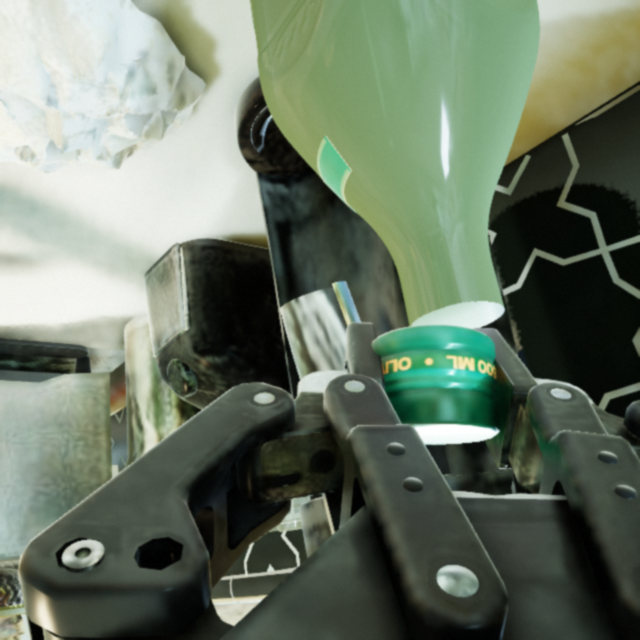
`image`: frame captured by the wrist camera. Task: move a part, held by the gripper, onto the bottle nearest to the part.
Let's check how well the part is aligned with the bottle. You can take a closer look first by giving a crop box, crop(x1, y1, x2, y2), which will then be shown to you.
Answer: crop(320, 200, 610, 490)
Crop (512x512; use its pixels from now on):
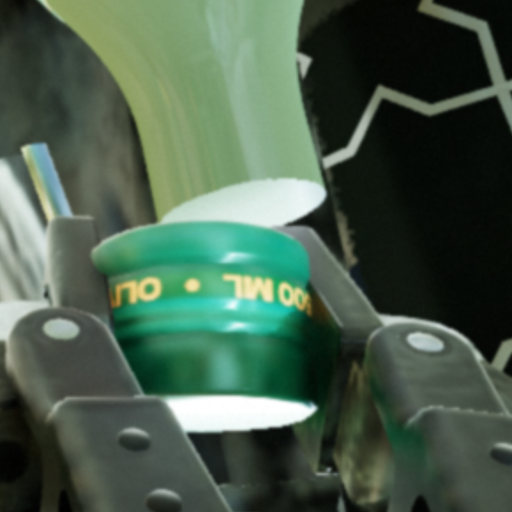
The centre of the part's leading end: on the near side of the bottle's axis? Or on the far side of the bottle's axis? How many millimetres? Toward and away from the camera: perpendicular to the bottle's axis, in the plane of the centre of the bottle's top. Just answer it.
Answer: 8 mm to the near side
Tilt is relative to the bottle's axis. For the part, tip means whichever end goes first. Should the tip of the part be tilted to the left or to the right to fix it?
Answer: The tip should be tilted to the left.
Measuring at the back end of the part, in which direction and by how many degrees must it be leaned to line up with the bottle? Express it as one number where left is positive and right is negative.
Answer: -10°
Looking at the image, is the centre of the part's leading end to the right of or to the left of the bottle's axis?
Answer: Left
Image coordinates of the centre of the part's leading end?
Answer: (196, 253)
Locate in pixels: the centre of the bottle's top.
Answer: (241, 212)
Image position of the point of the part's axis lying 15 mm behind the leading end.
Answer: (199, 356)
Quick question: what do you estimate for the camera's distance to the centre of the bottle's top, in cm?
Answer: 16.7 cm
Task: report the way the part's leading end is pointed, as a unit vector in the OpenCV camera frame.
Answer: [0.03, -0.94, 0.35]
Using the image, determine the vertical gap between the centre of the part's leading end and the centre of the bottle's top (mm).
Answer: 7
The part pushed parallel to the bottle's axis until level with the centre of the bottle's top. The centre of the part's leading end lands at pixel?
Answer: (185, 206)
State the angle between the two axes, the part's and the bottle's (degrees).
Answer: 10
